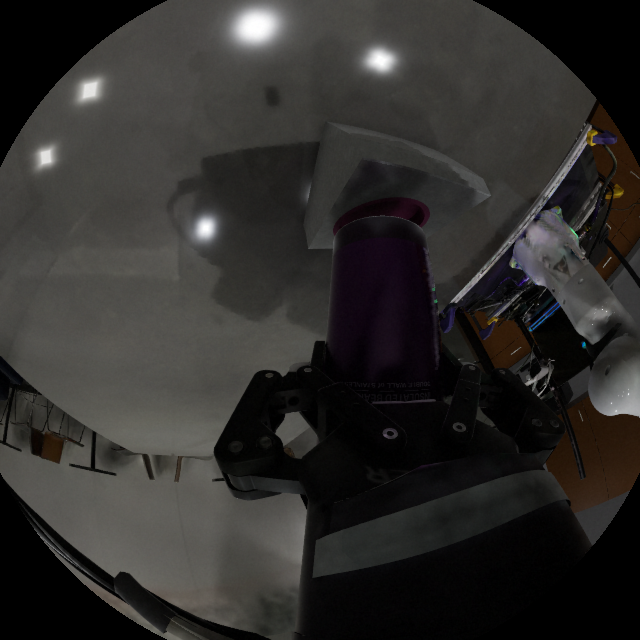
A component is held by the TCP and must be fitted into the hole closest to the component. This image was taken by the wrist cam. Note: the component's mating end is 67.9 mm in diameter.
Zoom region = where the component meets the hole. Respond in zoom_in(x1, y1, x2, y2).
zoom_in(220, 130, 580, 490)
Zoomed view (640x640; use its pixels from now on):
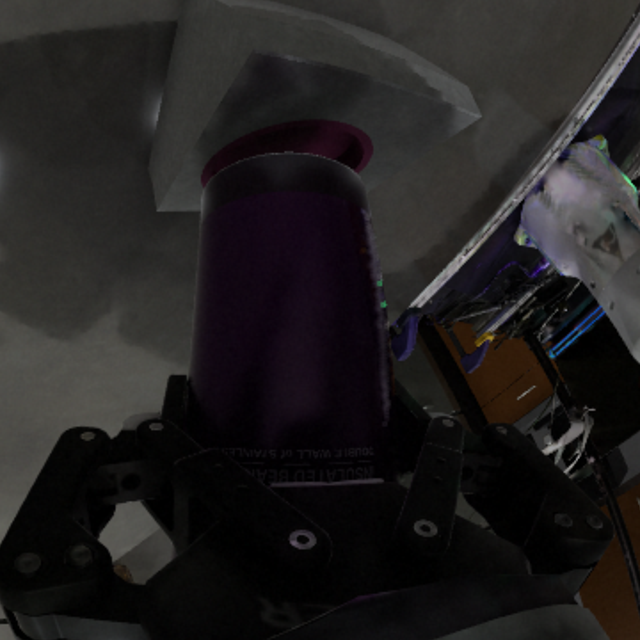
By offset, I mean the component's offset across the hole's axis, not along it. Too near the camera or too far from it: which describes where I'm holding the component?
Too near the camera.
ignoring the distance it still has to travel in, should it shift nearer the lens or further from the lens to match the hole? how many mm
further from the lens, 14.5 mm
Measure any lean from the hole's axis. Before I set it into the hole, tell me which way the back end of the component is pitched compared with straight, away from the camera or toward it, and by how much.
Toward the camera by 7°
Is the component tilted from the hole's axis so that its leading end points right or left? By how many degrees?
8° right
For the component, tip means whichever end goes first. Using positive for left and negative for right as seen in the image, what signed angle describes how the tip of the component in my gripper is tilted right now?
-8°
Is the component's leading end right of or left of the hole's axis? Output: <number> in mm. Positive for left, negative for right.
4.7
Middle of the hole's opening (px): (288, 169)
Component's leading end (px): (284, 196)
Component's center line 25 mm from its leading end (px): (287, 253)
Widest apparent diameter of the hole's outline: 156 px
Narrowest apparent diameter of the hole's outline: 69 px
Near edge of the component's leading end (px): (273, 150)
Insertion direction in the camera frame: [-0.15, -0.98, 0.12]
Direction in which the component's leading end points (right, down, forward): [0.04, -0.98, 0.19]
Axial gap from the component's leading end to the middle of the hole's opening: 18.9 mm
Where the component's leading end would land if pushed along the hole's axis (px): (274, 157)
